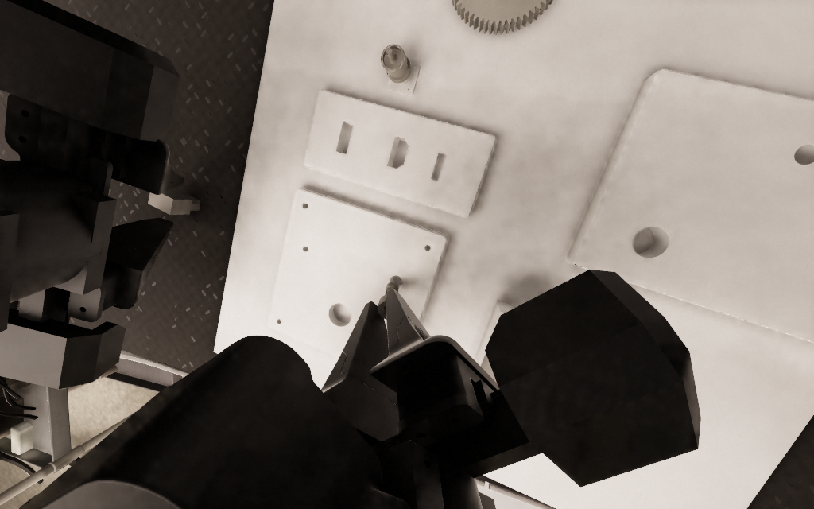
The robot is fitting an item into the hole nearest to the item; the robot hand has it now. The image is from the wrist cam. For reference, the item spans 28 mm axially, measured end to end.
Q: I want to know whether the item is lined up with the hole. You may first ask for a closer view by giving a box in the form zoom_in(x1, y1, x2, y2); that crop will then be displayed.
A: zoom_in(330, 230, 430, 330)
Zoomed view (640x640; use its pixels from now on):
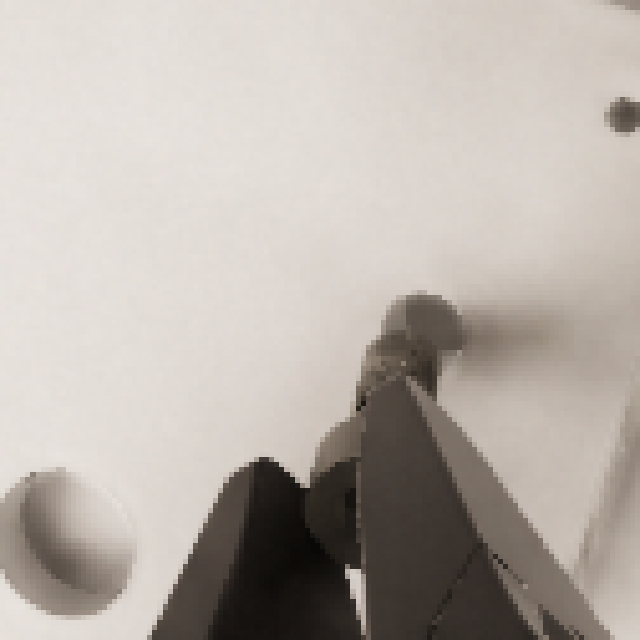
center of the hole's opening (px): (423, 333)
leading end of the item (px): (401, 363)
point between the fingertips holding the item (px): (344, 461)
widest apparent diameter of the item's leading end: 79 px
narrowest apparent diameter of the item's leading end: 68 px
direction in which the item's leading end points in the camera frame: [0.05, -0.39, 0.92]
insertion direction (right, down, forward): [0.22, -0.15, 0.96]
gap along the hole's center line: 3.9 mm
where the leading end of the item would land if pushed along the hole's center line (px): (411, 354)
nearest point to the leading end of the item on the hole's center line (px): (413, 342)

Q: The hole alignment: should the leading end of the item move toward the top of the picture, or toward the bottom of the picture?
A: up

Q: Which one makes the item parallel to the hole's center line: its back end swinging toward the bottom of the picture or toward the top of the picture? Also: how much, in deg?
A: Unclear from this view: probably between 31° up and 13° down. I'd look again from closer, or from another side.

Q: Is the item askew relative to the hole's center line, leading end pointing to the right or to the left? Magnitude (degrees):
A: Hard to tell from this view: somewhere between 44° left and 0°. A closer look or another angle would help.

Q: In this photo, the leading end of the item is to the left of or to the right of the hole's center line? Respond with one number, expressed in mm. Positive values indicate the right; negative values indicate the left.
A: -1.3

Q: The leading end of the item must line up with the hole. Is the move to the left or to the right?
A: right
